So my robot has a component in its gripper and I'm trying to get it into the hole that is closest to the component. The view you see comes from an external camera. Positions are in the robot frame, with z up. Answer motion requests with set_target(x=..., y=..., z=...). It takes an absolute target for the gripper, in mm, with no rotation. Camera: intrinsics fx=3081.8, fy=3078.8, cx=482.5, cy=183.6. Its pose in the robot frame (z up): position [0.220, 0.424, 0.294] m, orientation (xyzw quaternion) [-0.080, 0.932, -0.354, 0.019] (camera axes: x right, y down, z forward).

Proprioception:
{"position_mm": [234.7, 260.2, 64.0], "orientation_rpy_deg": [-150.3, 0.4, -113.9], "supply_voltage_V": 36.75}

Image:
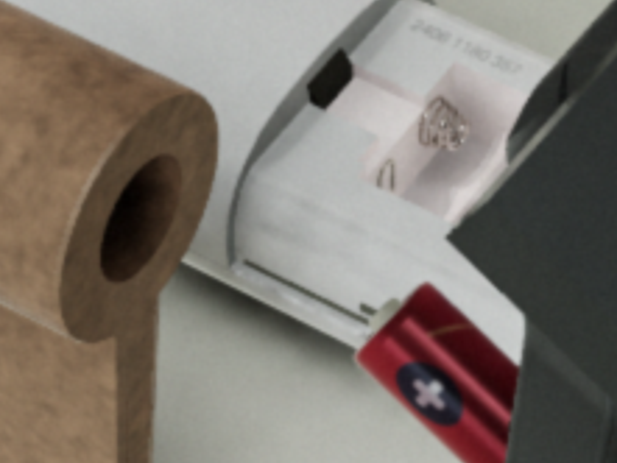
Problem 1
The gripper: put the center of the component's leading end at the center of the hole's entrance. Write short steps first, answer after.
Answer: Now at [234.7, 260.2, 64.0]
Move by [26.2, -13.5, -8.0]
x: 234.7 + 26.2 = 260.9
y: 260.2 - 13.5 = 246.7
z: 64.0 - 8.0 = 56.0
So: set_target(x=260.9, y=246.7, z=56.0)

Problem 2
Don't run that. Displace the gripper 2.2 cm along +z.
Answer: set_target(x=234.7, y=260.2, z=86.0)
